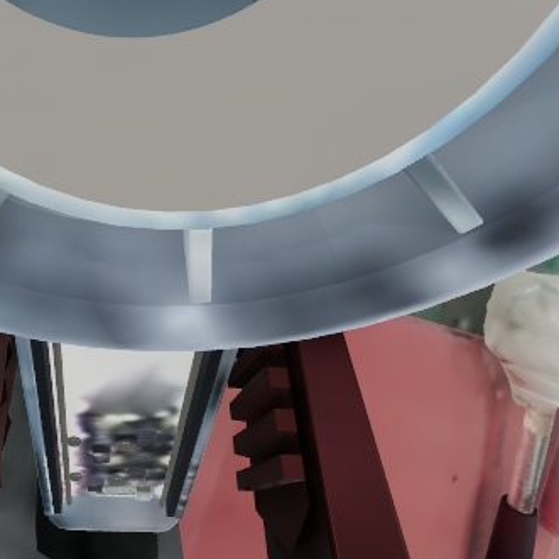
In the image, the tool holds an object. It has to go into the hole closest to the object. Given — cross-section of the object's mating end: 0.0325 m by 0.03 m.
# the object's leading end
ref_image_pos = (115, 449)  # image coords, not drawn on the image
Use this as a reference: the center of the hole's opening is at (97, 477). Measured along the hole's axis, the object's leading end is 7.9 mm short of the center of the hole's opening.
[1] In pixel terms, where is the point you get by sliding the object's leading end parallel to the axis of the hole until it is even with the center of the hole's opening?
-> (99, 463)
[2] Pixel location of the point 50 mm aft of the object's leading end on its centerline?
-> (123, 329)
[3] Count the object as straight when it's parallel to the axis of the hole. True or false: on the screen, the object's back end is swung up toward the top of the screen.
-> True
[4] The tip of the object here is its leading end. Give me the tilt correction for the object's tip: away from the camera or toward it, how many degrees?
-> Toward the camera, 23°
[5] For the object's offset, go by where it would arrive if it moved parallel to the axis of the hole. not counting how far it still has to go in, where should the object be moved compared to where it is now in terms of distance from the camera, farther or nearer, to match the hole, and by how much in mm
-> nearer, 2.4 mm
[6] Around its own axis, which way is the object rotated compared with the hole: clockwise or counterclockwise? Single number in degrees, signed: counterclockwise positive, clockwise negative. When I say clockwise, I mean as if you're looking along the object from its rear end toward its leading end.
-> -6
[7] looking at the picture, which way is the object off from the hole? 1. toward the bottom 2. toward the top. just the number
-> 2
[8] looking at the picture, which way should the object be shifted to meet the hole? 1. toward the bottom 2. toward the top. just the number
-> 1
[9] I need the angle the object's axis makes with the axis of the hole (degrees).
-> 28°
